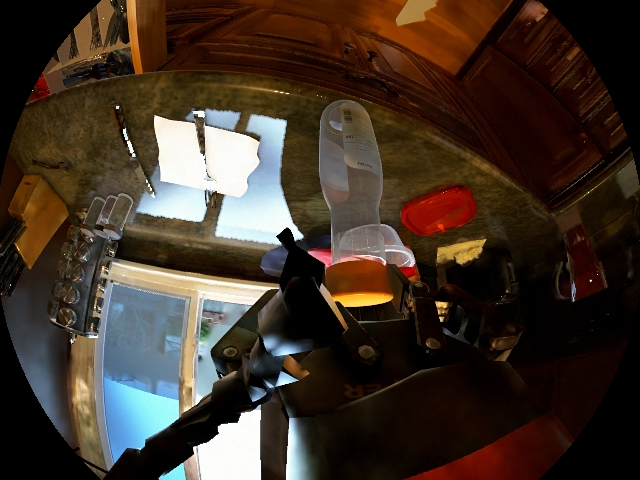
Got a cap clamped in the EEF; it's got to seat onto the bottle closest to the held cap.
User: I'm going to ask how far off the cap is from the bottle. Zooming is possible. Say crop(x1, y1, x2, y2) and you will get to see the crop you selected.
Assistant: crop(300, 250, 400, 350)
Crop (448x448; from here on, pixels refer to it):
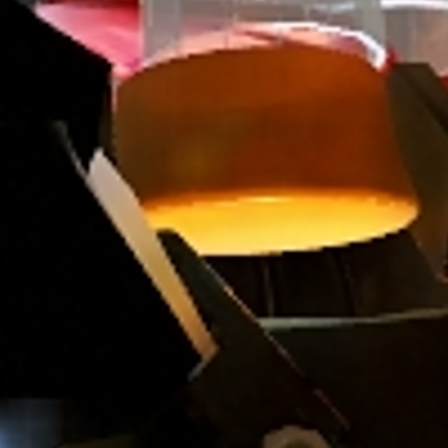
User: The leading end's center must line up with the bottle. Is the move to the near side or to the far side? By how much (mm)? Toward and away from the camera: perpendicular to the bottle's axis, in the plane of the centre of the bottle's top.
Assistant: Unclear from this view: somewhere between 10 mm to the near side and 0 mm. A closer look or another angle would help.
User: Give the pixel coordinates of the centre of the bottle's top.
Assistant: (264, 68)
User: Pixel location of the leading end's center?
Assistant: (249, 91)
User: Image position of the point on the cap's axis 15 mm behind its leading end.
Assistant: (254, 179)
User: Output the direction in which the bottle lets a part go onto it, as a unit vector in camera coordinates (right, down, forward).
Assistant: [0.01, -0.90, 0.43]
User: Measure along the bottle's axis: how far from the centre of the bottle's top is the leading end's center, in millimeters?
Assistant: 3 mm
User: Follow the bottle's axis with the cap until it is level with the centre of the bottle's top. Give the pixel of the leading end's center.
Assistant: (249, 75)
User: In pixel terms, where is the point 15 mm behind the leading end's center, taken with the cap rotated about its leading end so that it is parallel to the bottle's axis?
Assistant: (254, 179)
